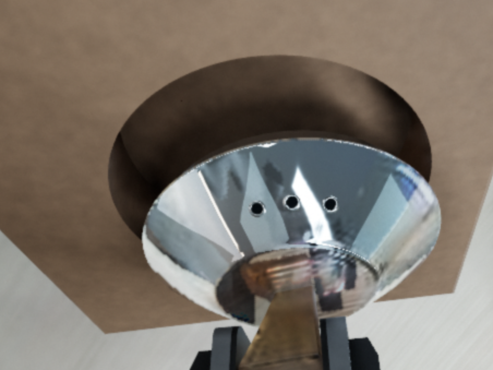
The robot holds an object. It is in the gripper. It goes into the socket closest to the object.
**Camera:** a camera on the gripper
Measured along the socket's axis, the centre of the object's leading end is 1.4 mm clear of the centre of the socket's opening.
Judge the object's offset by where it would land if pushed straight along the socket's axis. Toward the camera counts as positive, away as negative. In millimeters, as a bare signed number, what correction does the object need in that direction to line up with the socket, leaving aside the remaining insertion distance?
12.5

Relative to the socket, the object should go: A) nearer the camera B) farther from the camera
A

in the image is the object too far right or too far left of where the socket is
too far right

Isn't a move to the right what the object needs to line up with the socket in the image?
No

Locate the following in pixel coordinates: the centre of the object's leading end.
(289, 228)

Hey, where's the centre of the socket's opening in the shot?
(271, 196)

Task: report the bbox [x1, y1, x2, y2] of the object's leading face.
[160, 129, 419, 293]

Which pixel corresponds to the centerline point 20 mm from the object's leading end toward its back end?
(295, 290)

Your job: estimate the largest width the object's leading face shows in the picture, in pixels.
259 px

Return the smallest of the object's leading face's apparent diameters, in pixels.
161 px

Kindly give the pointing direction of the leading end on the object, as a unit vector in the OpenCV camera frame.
[-0.06, -0.84, 0.53]

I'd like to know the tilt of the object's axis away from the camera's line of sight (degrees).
53 degrees

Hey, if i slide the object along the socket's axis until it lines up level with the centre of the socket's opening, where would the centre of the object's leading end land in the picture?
(289, 224)

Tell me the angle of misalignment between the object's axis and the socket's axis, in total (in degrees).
0 degrees
